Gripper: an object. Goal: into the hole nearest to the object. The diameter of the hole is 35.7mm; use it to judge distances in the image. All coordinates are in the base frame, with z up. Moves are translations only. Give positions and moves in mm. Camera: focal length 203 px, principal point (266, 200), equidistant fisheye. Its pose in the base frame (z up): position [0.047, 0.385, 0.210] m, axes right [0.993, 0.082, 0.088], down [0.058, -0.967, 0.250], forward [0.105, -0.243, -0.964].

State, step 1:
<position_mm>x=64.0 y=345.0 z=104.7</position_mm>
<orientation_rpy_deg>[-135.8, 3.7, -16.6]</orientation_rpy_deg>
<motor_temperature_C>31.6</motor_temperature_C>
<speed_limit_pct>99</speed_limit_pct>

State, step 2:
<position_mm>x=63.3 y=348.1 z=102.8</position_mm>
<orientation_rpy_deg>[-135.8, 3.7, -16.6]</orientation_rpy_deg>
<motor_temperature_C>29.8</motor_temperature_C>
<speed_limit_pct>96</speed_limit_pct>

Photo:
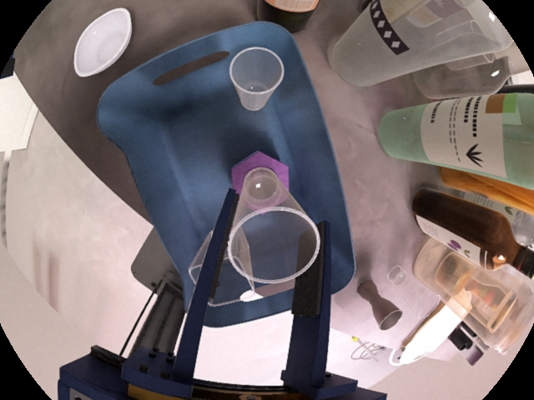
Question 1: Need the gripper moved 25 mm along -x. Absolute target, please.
x=38.3 y=348.1 z=102.8

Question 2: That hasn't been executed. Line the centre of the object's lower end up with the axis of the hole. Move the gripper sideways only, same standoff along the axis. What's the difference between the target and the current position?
x=0.0 y=-0.2 z=0.0
